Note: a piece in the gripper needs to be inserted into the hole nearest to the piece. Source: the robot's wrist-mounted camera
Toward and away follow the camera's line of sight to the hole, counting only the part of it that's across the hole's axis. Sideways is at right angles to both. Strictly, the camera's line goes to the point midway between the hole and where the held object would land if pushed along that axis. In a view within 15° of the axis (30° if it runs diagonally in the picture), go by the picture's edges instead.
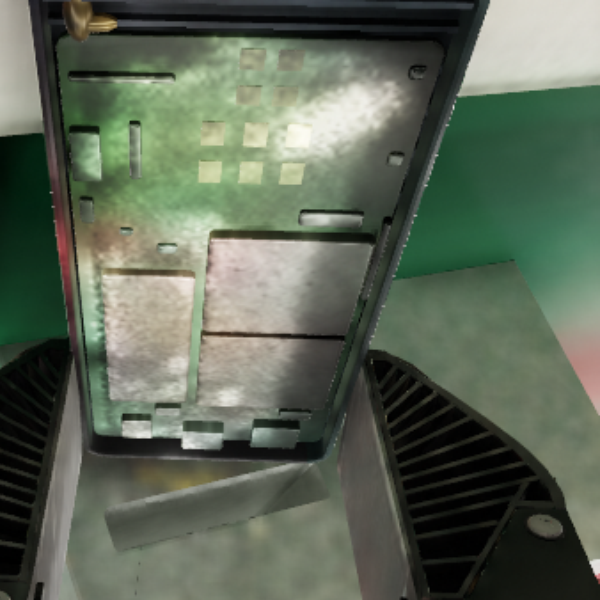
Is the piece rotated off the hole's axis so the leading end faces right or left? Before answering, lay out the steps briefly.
Leading end at (205, 443)
50 mm back along its center line: (218, 298)
If it were straight, that would be at (301, 310)
The difference has a component of 72.0 px left
At about 6.2 px/mm, that's 72.0 / 6.2 = 11.6 mm
Its back end leans asin(11.6 / 50) = 13° that way, so its leading end points right
Answer: Right

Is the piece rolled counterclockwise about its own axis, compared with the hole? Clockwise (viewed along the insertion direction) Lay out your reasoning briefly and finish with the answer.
Across its leading end, its midline runs from (91, 439) to (321, 447)
Matched to the hole, that would run from (97, 479) to (310, 408)
So it's rolled about 22° clockwise
Answer: No

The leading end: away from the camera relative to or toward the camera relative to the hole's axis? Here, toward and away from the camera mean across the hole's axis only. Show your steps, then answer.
Leading end at (205, 443), hole at (220, 503)
Gap along the axis ≈ 10.3 mm
Pushed straight in, it lands at (190, 464)
Its miss has a component of 12.4 px away from the camera
Scale that way ≈ 4.07 px/mm
Offset = 12.4 / 4.07 = 3.0 mm
Answer: Away
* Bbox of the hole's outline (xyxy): [100, 457, 331, 552]
